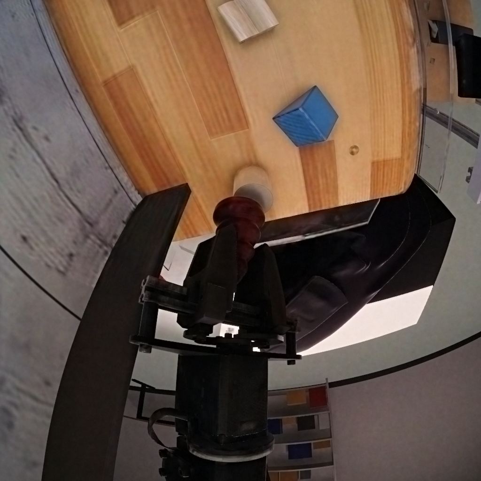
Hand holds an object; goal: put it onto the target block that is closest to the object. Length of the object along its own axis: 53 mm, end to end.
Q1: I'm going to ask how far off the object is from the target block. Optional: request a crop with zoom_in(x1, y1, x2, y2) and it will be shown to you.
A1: zoom_in(170, 150, 290, 270)
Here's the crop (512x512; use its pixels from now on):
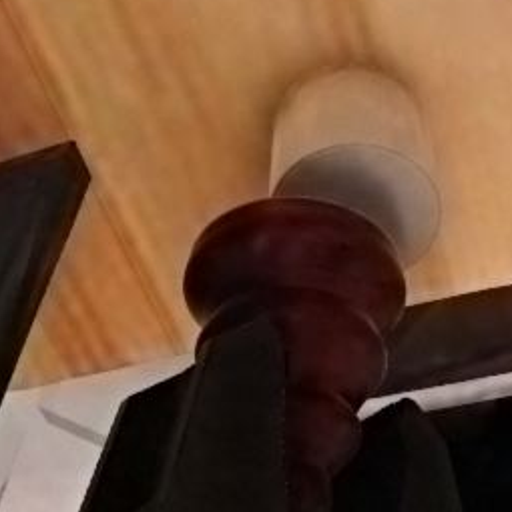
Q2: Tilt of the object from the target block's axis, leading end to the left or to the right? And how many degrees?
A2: 2 degrees right
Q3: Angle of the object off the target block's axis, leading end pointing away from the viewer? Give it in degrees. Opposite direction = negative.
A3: -15
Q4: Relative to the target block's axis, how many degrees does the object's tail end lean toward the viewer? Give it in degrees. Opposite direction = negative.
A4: -15
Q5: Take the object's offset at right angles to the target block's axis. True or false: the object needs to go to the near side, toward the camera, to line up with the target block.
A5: False
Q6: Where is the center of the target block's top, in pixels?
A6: (355,218)
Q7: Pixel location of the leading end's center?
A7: (296,253)
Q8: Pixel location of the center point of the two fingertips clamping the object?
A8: (298,395)
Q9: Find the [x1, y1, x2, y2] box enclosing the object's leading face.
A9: [199, 188, 393, 308]
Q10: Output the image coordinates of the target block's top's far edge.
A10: (354,287)
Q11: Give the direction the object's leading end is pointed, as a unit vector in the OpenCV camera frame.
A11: [0.04, -0.86, 0.51]
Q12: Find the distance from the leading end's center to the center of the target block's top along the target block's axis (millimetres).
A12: 10.4
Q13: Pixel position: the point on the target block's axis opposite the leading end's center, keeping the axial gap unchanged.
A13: (357,256)
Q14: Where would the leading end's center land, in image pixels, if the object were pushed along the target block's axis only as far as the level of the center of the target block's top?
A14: (297,215)
